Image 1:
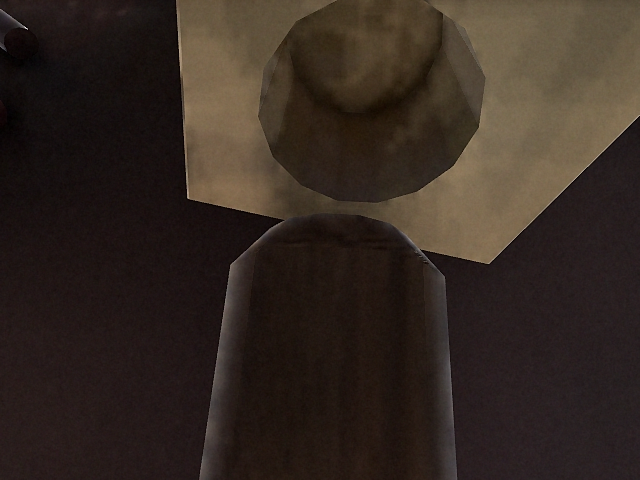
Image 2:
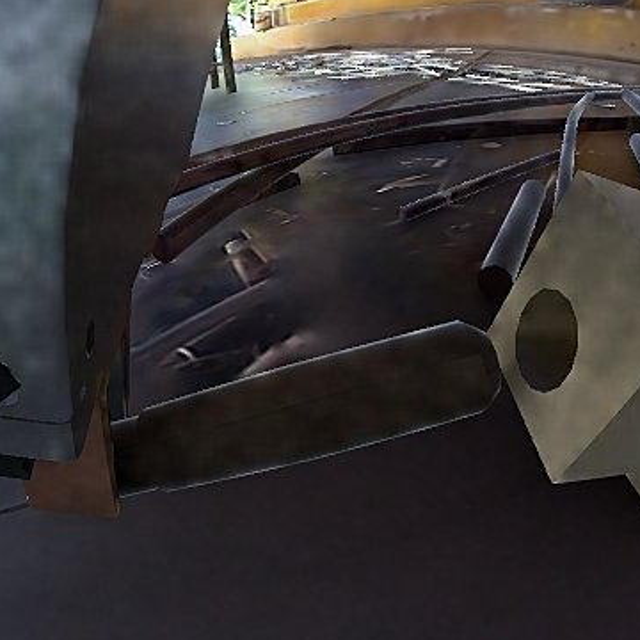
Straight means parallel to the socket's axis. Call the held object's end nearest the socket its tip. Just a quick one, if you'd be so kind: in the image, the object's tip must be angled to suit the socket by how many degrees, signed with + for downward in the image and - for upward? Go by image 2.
+17.9°
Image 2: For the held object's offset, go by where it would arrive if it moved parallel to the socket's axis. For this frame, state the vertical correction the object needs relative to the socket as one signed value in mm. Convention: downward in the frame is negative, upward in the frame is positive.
+7.7 mm
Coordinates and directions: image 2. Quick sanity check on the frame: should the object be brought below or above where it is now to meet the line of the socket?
Above
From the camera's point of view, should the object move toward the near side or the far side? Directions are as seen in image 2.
Toward the near side.
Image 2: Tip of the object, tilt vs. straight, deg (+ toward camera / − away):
10.8°
